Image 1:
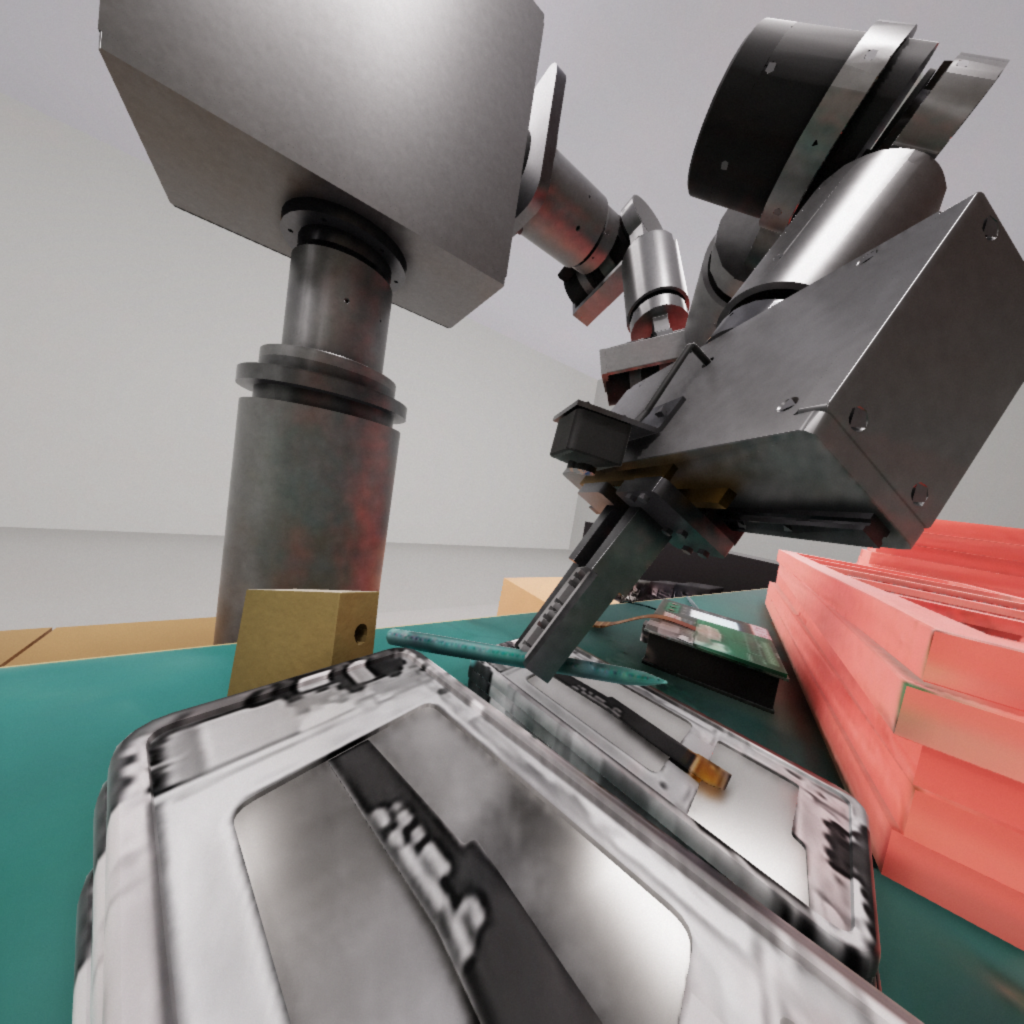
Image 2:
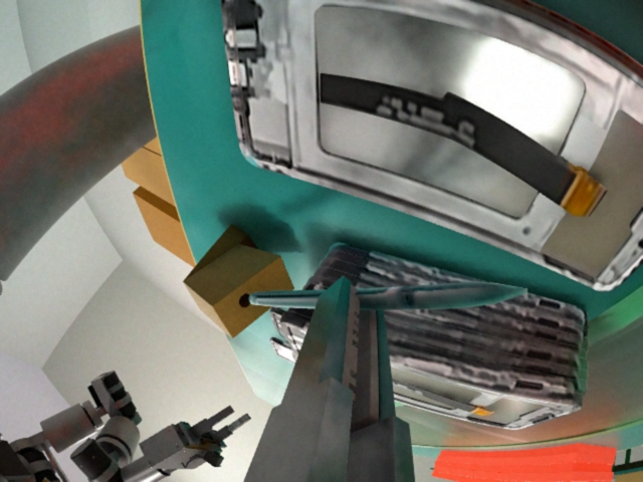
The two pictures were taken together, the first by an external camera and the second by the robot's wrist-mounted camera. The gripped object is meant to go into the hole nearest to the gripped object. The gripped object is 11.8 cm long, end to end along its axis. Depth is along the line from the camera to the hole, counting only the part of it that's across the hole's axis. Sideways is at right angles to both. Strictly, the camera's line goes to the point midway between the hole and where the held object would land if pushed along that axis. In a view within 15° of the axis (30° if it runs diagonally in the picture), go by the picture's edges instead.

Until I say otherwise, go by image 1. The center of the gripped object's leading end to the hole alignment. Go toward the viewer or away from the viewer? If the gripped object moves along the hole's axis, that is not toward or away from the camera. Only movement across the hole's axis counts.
Toward
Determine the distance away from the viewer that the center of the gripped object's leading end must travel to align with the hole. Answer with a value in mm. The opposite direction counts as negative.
-4.8
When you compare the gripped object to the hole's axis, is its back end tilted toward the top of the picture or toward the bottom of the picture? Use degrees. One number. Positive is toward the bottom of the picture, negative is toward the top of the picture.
5
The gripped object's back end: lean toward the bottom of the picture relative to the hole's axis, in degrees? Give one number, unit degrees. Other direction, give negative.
5
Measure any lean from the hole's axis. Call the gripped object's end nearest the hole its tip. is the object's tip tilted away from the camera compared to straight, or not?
no
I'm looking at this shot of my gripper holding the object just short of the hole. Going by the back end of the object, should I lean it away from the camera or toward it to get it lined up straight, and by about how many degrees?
Toward the camera, 15°
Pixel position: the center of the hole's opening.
(361, 634)
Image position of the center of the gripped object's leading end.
(388, 636)
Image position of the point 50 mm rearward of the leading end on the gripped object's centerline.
(501, 655)
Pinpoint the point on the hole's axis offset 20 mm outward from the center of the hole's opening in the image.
(401, 637)
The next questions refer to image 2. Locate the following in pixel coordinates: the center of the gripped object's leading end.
(253, 297)
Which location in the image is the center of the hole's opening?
(245, 299)
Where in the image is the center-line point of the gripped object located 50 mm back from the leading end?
(322, 298)
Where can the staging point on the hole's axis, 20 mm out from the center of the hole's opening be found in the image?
(266, 311)
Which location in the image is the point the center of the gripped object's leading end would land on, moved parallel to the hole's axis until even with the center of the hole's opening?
(243, 292)
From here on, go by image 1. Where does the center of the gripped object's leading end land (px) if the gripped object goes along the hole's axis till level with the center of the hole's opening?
(368, 634)
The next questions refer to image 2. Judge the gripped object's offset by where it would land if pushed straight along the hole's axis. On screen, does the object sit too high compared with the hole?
Yes
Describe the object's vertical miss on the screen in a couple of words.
Too far up
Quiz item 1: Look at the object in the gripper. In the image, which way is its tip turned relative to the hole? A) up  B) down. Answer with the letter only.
B
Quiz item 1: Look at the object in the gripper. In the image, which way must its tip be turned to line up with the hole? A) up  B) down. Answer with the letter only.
A
